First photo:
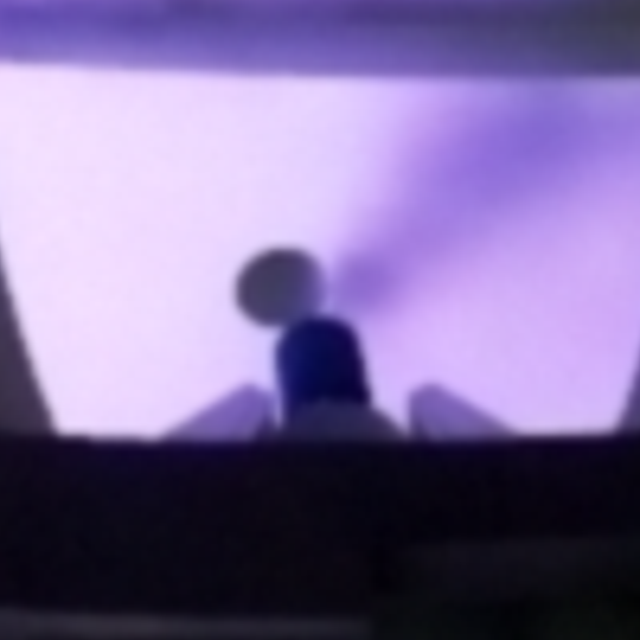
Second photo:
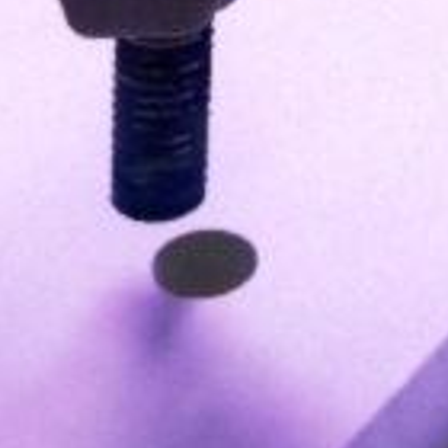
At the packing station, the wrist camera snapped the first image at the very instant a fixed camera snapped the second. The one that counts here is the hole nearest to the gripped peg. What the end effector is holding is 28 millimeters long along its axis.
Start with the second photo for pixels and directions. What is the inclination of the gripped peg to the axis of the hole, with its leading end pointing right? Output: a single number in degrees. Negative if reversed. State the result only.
-5
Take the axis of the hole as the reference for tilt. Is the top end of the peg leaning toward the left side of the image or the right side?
Right side
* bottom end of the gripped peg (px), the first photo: (317, 349)
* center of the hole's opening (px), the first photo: (283, 288)
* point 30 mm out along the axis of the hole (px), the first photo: (337, 463)
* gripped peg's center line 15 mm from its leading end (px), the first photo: (330, 430)
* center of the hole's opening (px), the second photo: (204, 262)
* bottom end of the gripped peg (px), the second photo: (158, 198)
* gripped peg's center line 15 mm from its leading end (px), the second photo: (163, 40)
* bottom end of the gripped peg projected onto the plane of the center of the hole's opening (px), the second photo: (163, 266)
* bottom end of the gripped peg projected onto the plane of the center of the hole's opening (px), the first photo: (305, 312)
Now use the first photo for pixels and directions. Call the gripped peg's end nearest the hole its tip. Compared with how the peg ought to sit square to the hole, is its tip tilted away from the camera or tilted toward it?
Away from the camera
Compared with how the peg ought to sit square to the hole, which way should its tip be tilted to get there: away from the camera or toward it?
Toward it
